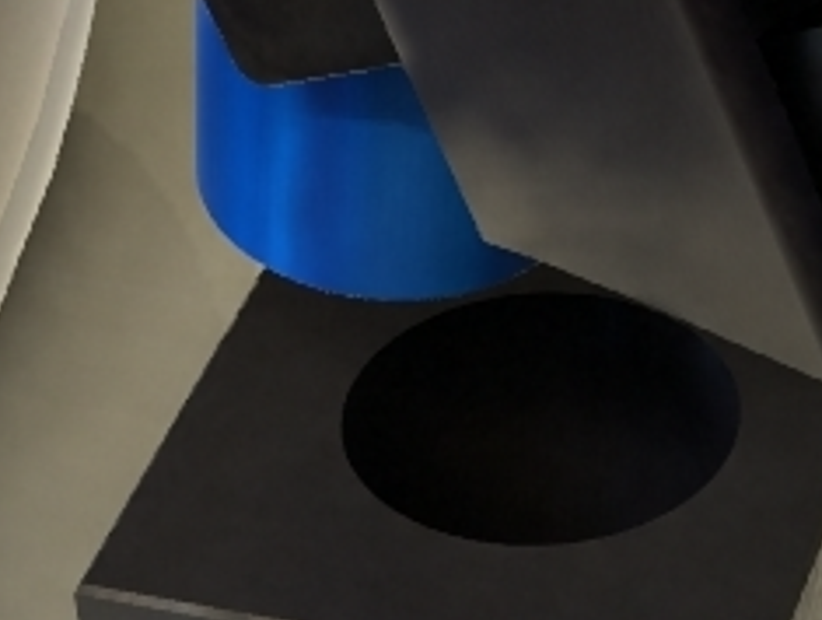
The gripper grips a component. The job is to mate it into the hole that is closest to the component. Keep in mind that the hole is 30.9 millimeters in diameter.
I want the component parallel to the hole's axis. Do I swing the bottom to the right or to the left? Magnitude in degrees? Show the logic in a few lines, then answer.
Bottom at (392,178)
10 mm back along its center line: (397,70)
If it were straight, that would be at (383,67)
The difference has a component of 13.4 px to the right
At about 13.73 px/mm, that's 13.4 / 13.73 = 1.0 mm
Its top leans asin(1.0 / 10) = 6° that way, so its bottom points to the left
Answer: 6 degrees right
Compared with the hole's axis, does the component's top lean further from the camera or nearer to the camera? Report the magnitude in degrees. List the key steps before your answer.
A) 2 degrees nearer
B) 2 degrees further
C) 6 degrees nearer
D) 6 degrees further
If it were straight, the component would be seen about 54° from end-on
It's seen about 52° from end-on
Its top leans 54 - 52 = 2° nearer to the camera, so its bottom points further from the camera
Answer: A
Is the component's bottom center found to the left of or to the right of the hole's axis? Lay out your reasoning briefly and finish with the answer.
Bottom at (392,178), hole at (540,415)
Gap along the axis ≈ 21.2 mm
Pushed straight in, it lands at (409,401)
Its miss has a component of 129.2 px to the left
Scale that way ≈ 12.9 px/mm
Offset = 129.2 / 12.9 = 10.0 mm
Answer: left
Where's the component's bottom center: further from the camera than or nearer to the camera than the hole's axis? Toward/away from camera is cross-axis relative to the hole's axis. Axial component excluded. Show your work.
Bottom at (392,178), hole at (540,415)
Gap along the axis ≈ 21.2 mm
Pushed straight in, it lands at (409,401)
Its miss has a component of 22.2 px further from the camera
Scale that way ≈ 8.16 px/mm
Offset = 22.2 / 8.16 = 2.7 mm
Answer: further
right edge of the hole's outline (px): (740,401)
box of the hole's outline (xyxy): [341, 292, 740, 545]
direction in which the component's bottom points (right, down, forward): [-0.04, 0.70, 0.72]
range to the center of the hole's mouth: 33.8 cm
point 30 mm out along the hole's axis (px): (523,93)
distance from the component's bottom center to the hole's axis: 10.4 mm
